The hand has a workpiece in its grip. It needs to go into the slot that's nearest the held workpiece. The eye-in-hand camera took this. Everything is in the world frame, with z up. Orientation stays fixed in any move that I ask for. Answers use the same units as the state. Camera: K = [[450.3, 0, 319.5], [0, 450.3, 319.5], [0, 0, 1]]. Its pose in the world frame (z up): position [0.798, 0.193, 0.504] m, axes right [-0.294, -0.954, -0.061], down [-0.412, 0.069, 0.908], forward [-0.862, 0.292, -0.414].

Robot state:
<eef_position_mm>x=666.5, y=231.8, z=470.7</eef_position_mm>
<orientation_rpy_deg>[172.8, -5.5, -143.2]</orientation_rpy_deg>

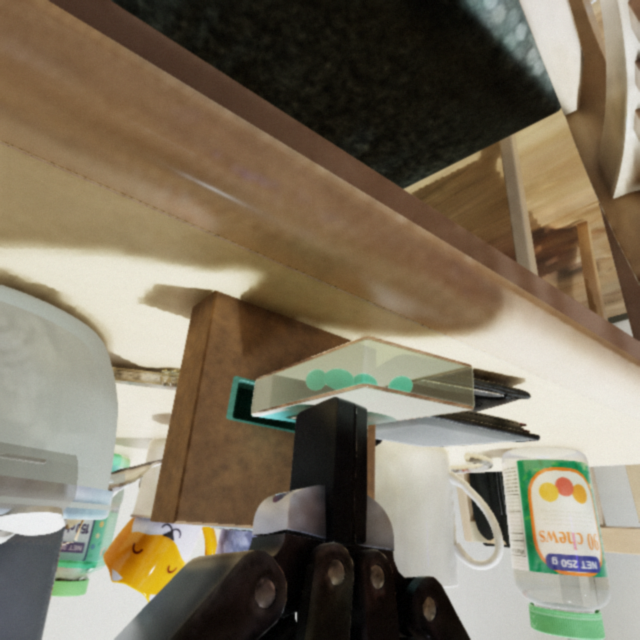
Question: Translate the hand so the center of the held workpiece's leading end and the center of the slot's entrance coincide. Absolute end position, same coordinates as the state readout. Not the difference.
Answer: x=666.9, y=238.7, z=472.5
